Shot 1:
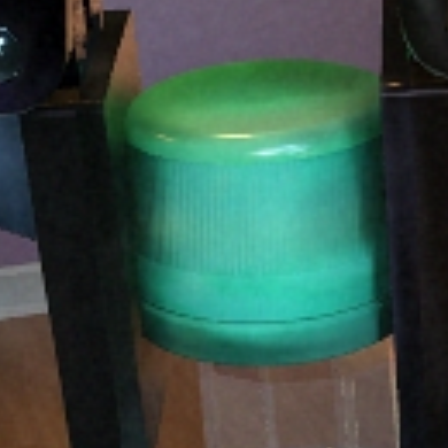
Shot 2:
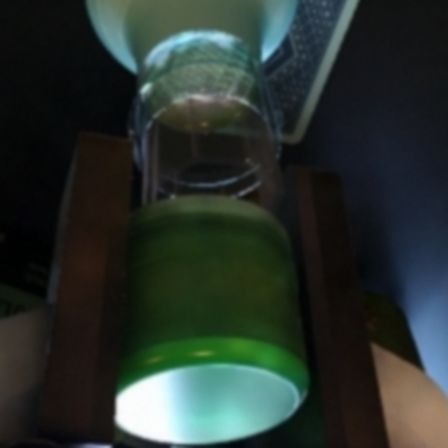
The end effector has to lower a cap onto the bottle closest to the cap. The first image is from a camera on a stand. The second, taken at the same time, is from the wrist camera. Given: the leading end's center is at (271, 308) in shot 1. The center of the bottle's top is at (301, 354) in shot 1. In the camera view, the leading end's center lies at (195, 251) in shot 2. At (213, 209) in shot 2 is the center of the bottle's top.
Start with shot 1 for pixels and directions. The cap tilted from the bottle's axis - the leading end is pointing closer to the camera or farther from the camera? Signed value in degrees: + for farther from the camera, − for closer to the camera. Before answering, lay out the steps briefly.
If it were straight, the cap would be seen about 75° from end-on
It's seen about 66° from end-on
Its rear end leans 75 - 66 = 9° closer to the camera, so its leading end points farther from the camera
So: 9
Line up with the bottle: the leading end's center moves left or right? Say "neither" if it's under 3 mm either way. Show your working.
Leading end at (271, 308), bottle at (301, 354)
Gap along the axis ≈ 5.5 mm
Pushed straight on, it lands at (276, 365)
Its miss has a component of 25.9 px left
Scale that way ≈ 10.9 px/mm
Offset = 25.9 / 10.9 = 2.4 mm
So: neither
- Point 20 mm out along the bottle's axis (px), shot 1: (282, 146)
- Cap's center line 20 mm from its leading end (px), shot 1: (258, 101)
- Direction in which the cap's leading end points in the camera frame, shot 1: [0.12, 0.92, 0.36]
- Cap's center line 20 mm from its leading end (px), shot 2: (204, 401)
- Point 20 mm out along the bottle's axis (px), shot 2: (225, 331)
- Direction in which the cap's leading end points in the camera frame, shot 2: [-0.05, -0.66, 0.74]
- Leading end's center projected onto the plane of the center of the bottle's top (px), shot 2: (193, 222)
